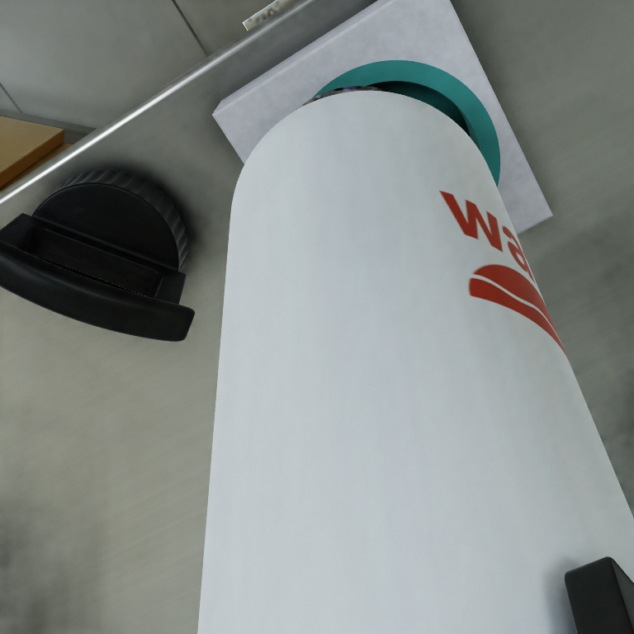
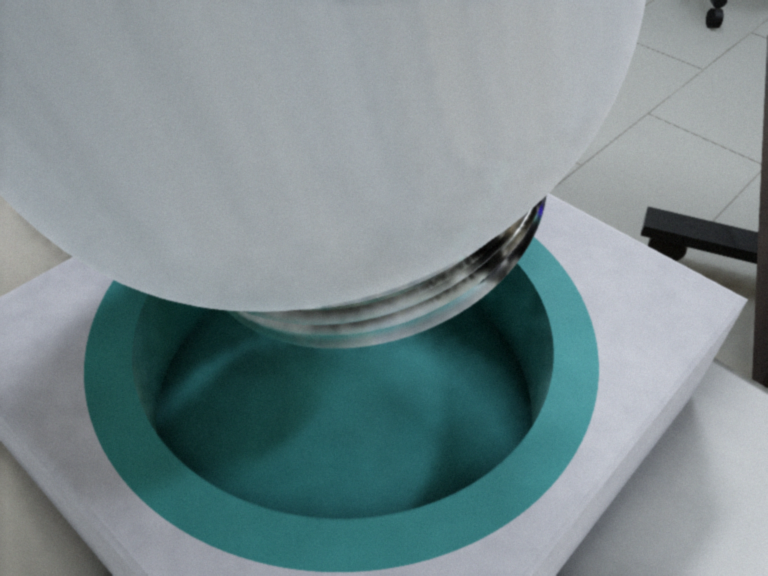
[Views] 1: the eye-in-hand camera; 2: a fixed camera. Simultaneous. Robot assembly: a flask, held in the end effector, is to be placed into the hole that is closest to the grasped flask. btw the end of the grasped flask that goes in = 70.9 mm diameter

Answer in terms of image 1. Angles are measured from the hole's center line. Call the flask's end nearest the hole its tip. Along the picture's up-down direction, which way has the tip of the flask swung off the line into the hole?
Upward
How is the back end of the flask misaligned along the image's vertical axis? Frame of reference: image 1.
Tilted down
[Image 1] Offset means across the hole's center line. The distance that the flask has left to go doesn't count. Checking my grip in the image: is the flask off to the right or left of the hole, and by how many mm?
Left, 16.0 mm
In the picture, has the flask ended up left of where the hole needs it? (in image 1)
Yes
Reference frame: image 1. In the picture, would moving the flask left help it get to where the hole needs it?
No
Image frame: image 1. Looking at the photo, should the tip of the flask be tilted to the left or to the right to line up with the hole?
To the right.
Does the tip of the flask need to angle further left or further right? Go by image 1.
Further right
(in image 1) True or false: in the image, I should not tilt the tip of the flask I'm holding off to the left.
True
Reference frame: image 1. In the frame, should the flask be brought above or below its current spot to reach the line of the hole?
Below
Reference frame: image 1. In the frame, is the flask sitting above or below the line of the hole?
Above
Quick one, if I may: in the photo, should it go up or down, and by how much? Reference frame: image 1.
Down, 7.9 mm
